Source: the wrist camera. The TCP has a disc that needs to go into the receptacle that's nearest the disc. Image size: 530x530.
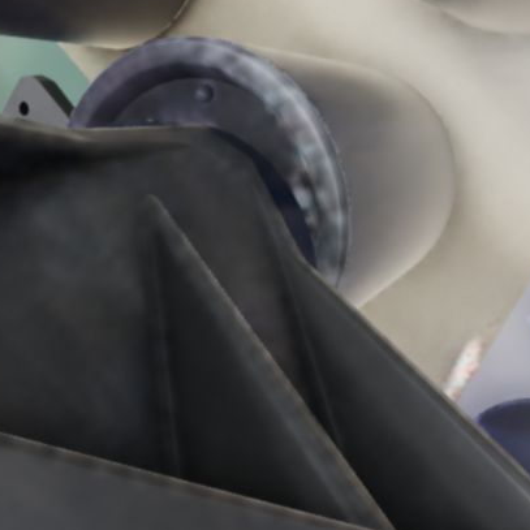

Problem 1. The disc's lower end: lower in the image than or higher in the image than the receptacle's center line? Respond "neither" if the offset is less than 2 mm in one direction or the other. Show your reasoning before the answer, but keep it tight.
Leading end at (180, 273), receptacle at (176, 223)
Gap along the axis ≈ 5.7 mm
Pushed straight in, it lands at (196, 268)
Its miss has a component of 49.1 px toward the bottom of the picture
Scale that way ≈ 4.85 px/mm
Offset = 49.1 / 4.85 = 10.1 mm
Answer: lower
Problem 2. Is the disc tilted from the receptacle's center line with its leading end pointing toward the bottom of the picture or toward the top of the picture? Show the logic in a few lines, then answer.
Leading end at (180, 273)
10 mm back along its center line: (150, 282)
If it were straight, that would be at (151, 284)
The difference has a component of 2.6 px toward the top of the picture
At about 5.35 px/mm, that's 2.6 / 5.35 = 0.5 mm
Its rear end leans asin(0.5 / 10) = 3° that way, so its leading end points toward the bottom of the picture
Answer: down
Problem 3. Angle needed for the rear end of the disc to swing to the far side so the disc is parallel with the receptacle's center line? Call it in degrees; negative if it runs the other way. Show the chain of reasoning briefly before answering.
Leading end at (180, 273)
10 mm back along its center line: (150, 282)
If it were straight, that would be at (151, 284)
The difference has a component of 0.4 px to the far side
At about 4.16 px/mm, that's 0.4 / 4.16 = 0.1 mm
Its rear end leans asin(0.1 / 10) = 1° that way, so its leading end points to the near side
Answer: -1
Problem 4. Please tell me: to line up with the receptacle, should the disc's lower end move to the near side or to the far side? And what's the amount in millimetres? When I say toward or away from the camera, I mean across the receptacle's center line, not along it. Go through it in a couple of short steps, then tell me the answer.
Leading end at (180, 273), receptacle at (176, 223)
Gap along the axis ≈ 5.7 mm
Pushed straight in, it lands at (196, 268)
Its miss has a component of 5.9 px to the near side
Scale that way ≈ 3.96 px/mm
Offset = 5.9 / 3.96 = 1.5 mm
Answer: far side, 1.5 mm
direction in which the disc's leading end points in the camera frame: [0.57, -0.19, 0.80]
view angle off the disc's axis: 37°
